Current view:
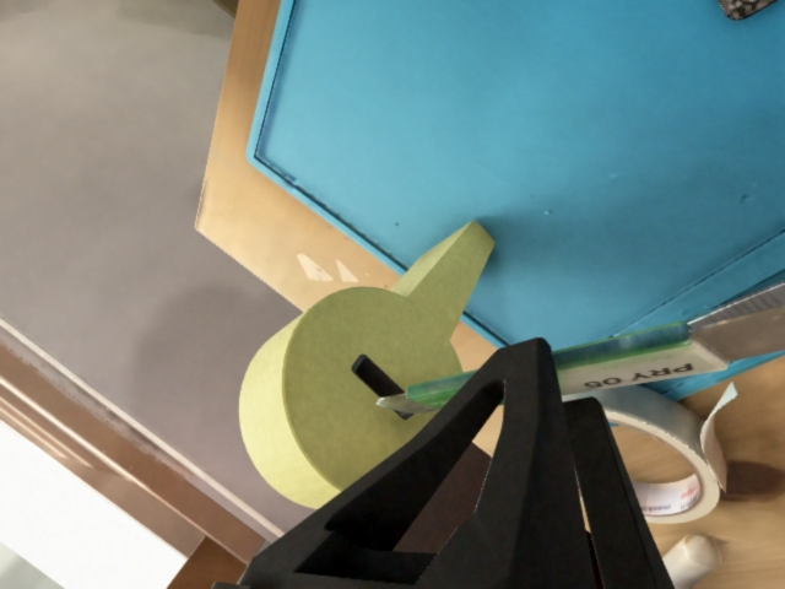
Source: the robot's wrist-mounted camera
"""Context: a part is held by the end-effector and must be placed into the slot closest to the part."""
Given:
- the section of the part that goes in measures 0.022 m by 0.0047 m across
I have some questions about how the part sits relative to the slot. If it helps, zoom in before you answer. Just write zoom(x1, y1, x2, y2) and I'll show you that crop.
zoom(310, 360, 500, 550)
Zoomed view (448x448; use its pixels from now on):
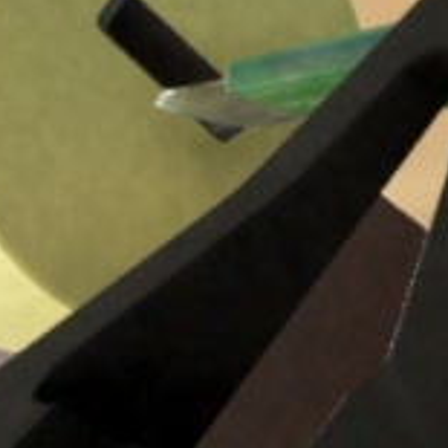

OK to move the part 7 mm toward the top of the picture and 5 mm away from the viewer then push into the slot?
Not yet. Tilt the part's tail end 5° toward the top of the picture and 7° toward the viewer, pivoting on its leading end. Roll it 30° clockwise, as seen from its tail end. Then make that move, and slide it straight in.
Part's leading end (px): (186, 115)
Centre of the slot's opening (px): (176, 66)
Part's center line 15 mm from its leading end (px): (260, 99)
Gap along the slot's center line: 6 mm
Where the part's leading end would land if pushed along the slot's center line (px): (166, 122)
